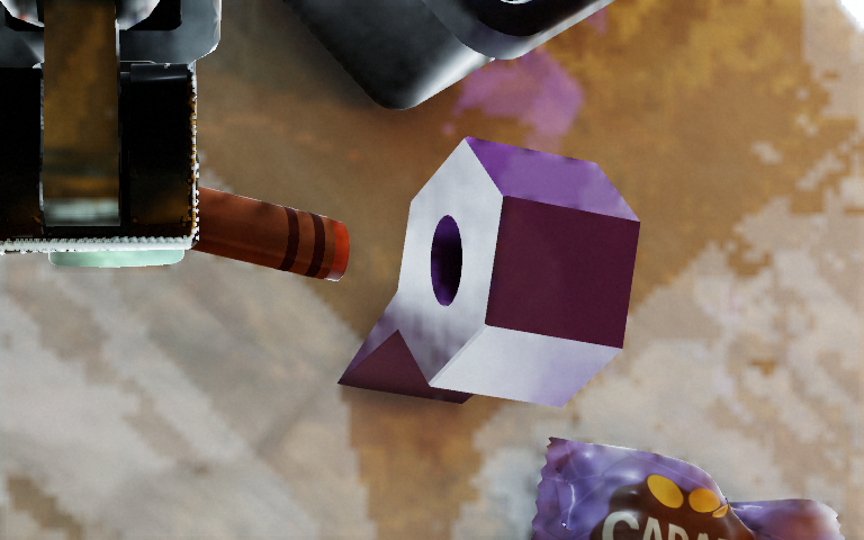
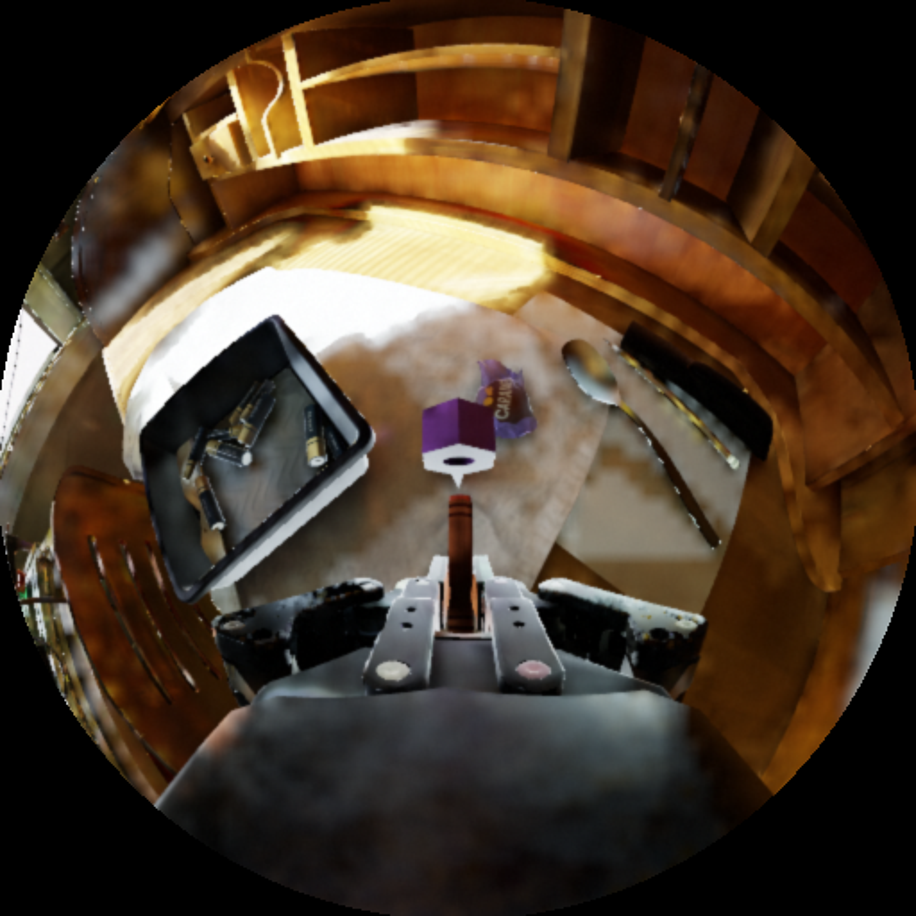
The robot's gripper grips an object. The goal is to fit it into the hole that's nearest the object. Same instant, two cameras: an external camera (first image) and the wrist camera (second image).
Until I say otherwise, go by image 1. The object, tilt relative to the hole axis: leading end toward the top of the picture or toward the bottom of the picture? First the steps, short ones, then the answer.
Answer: Leading end at [341, 252]
20 mm back along its center line: [236, 226]
If it were straight, that would be at [233, 232]
The difference has a component of 6.0 px toward the top of the picture
At about 5.93 px/mm, that's 6.0 / 5.93 = 1.0 mm
Its rear end leans asin(1.0 / 20) = 3° that way, so its leading end points toward the bottom of the picture
So: Down
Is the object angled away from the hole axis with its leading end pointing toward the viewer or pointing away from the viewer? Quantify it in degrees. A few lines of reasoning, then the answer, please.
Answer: If it were straight, the object would be seen about 68° from end-on
It's seen about 65° from end-on
Its rear end leans 68 - 65 = 3° toward the viewer, so its leading end points away from the viewer
So: 3° away
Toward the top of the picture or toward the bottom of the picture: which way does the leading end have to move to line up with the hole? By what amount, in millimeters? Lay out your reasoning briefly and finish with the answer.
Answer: Leading end at [341, 252], hole at [446, 260]
Gap along the axis ≈ 18.9 mm
Pushed straight in, it lands at [439, 269]
Its miss has a component of 10.3 px toward the bottom of the picture
Scale that way ≈ 5.72 px/mm
Offset = 10.3 / 5.72 = 1.8 mm
So: 1.8 mm up
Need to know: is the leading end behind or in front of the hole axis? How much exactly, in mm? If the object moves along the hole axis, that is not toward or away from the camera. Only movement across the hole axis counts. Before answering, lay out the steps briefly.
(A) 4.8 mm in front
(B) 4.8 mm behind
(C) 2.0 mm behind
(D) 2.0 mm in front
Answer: Image 1: leading end at [341, 252], hole at [446, 260]
Image 2: leading end at [460, 496], hole at [458, 461]
Let g be the gap along the axis, d the offset away from image 1's camera, and s the offset downward in image 1
s ≈ 1.8 mm
In image 1 it looks 18.0 mm out along the axis: 0.91 g + 0.42 d = 18.0
In image 2 it looks 0.3 mm across the axis (right is positive): -0.58 d + 0.82 s = 0.3
Solving: g = 18.8 mm, d = 2.0 mm
So: C
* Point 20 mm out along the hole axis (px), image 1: [341, 241]
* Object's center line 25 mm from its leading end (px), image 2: [460, 542]
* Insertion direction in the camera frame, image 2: [-0.02, -0.92, 0.40]
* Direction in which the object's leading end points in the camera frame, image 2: [0.00, -0.89, 0.46]
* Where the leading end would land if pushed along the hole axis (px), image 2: [459, 463]
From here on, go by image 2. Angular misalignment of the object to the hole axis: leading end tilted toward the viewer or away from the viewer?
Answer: Away
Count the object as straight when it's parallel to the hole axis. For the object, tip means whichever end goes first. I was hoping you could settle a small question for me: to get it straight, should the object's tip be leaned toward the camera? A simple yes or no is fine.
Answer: Yes
